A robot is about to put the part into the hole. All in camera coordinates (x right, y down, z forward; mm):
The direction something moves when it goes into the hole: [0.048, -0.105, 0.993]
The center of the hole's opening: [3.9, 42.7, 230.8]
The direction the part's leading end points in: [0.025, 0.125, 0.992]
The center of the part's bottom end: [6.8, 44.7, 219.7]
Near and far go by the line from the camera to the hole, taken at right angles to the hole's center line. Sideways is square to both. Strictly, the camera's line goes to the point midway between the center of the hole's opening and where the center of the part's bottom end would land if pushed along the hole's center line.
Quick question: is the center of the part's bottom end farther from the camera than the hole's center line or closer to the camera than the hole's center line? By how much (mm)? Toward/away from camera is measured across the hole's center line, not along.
Farther, 0.6 mm
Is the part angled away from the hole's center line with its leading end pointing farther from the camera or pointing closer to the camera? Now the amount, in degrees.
Farther, 13.3°
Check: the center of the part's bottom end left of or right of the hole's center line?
Right
